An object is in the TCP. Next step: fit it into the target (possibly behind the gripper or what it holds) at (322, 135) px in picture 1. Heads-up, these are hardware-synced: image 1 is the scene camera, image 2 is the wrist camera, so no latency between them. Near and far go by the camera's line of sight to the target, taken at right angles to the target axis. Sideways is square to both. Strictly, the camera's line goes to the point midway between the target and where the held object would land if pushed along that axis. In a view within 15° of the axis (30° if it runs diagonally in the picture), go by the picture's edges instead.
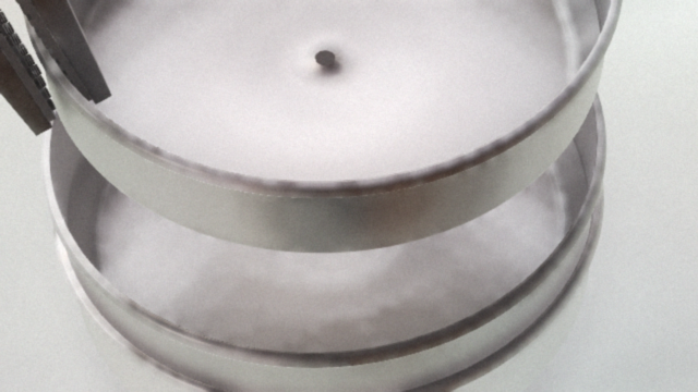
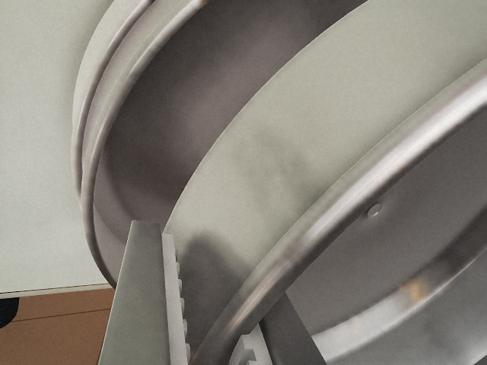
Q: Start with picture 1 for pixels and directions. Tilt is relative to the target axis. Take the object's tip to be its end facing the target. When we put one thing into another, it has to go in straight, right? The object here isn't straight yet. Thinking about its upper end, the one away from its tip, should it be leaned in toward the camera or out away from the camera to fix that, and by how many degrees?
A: Out away from the camera, 1.6 degrees.
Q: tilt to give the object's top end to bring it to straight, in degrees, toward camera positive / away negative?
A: -1.6°
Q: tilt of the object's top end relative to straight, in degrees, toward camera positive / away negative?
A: +1.6°
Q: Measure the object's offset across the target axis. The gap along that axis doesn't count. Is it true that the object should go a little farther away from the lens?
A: No
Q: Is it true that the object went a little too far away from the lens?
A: Yes
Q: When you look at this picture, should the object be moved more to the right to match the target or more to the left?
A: left
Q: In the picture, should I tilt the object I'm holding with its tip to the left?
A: No
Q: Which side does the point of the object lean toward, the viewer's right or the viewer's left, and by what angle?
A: The viewer's left, 1.7°
